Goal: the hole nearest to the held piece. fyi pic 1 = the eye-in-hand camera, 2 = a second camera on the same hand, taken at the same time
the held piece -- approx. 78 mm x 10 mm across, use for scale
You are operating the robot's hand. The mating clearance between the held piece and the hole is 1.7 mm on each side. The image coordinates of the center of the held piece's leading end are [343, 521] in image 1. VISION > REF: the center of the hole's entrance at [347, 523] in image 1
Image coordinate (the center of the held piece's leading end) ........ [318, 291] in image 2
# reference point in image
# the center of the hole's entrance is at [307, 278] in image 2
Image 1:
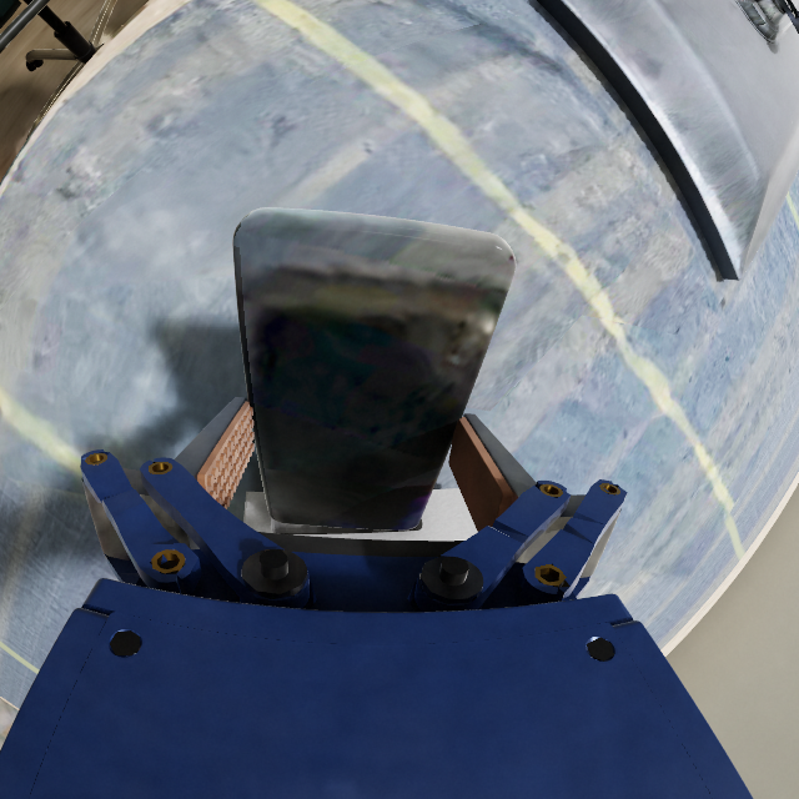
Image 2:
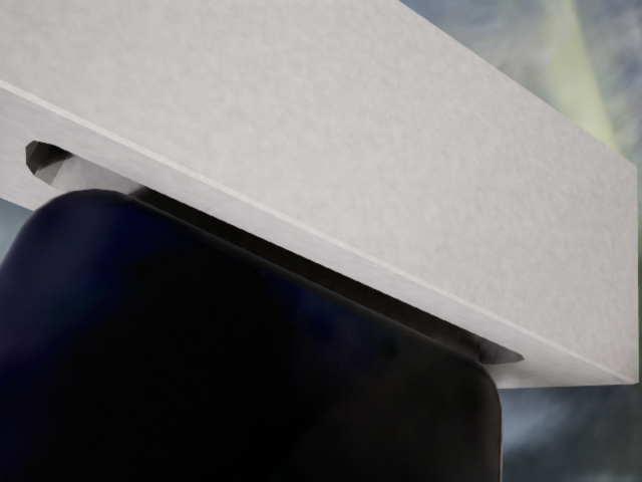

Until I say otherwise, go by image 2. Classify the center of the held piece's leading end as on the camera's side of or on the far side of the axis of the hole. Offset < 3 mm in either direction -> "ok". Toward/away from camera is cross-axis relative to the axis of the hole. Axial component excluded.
ok
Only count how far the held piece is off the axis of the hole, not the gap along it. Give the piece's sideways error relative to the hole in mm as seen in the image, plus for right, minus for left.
+2.0 mm
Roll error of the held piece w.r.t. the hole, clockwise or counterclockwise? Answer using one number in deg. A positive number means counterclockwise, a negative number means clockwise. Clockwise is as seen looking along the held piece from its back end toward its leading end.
-5.8
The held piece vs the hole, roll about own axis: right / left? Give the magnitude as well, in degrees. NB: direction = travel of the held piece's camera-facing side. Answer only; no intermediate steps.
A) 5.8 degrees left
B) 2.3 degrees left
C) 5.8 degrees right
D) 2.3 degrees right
C
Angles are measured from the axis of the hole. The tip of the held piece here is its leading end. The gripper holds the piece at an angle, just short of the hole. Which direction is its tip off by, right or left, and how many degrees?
Left, 2.6 degrees
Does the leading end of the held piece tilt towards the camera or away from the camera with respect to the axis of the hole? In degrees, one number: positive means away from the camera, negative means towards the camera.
4.0
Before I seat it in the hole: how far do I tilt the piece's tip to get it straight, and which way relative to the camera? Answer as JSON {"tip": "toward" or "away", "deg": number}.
{"tip": "toward", "deg": 4.0}
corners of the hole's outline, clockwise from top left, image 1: [271, 512], [419, 510], [424, 530], [270, 534]
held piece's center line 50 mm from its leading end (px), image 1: [349, 467]
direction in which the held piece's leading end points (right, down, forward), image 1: [-0.15, 0.70, 0.70]
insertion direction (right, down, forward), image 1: [-0.16, 0.76, 0.63]
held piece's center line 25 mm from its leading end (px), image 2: [279, 469]
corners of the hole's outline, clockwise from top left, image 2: [24, 131], [535, 360], [477, 365], [26, 175]
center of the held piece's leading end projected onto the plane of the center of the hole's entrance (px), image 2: [320, 283]
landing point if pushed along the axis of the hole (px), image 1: [343, 523]
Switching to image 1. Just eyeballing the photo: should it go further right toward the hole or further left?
It should go further right.
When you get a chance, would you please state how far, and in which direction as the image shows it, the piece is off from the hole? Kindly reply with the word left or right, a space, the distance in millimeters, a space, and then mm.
left 2.1 mm
